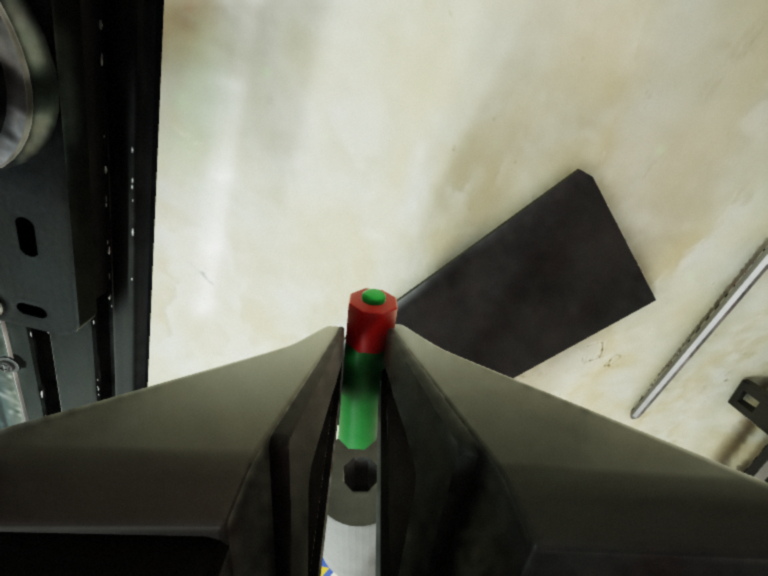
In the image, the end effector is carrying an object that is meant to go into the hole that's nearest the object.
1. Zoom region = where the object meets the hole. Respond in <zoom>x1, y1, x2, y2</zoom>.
<zoom>210, 270, 490, 550</zoom>
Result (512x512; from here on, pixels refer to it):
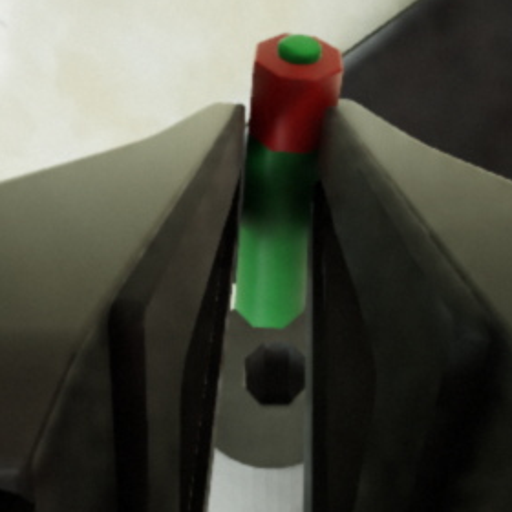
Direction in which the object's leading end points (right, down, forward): [-0.12, 0.87, 0.47]
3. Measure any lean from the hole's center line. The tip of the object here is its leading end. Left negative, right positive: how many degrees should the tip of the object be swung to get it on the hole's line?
5°
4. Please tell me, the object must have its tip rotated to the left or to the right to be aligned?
To the right.
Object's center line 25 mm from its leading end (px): (282, 192)
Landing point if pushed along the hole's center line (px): (269, 387)
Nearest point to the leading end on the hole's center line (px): (276, 283)
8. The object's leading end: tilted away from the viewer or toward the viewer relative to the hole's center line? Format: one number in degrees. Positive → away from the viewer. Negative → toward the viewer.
-1
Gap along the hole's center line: 0.027 m
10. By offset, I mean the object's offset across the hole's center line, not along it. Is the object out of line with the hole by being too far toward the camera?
Yes
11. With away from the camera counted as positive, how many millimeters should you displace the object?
3 mm
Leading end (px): (269, 298)
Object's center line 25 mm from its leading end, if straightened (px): (269, 194)
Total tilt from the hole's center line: 5°
